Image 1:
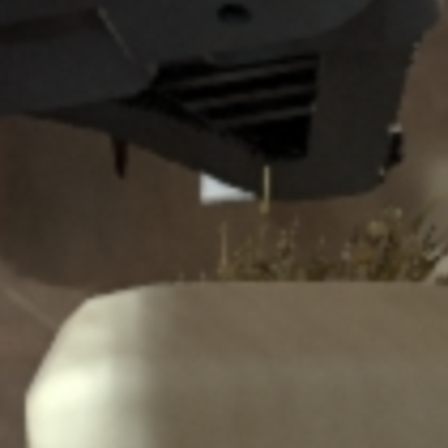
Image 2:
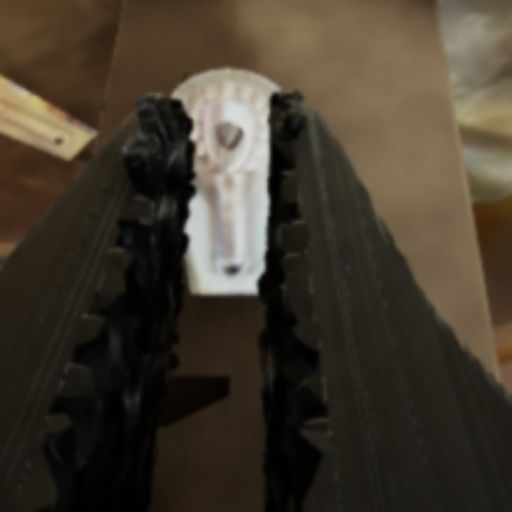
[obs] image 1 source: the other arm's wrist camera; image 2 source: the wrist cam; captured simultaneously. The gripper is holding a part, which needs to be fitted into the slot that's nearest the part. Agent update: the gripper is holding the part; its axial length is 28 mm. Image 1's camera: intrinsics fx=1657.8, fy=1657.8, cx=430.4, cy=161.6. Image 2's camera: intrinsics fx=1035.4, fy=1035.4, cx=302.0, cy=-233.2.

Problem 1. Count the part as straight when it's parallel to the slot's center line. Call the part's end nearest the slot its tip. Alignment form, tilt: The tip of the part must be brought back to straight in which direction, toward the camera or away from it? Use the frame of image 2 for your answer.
The tip must be brought back 6.0° away from the camera.

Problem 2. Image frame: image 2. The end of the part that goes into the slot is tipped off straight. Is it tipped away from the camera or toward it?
toward

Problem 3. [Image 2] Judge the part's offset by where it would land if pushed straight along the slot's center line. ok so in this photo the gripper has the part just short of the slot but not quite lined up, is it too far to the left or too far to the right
too far to the right

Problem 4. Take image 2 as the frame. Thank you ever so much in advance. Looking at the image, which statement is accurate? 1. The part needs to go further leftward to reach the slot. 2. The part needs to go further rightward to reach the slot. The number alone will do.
1

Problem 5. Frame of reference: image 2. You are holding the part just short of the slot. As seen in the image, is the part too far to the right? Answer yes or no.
Yes

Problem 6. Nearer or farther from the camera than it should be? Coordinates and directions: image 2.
farther
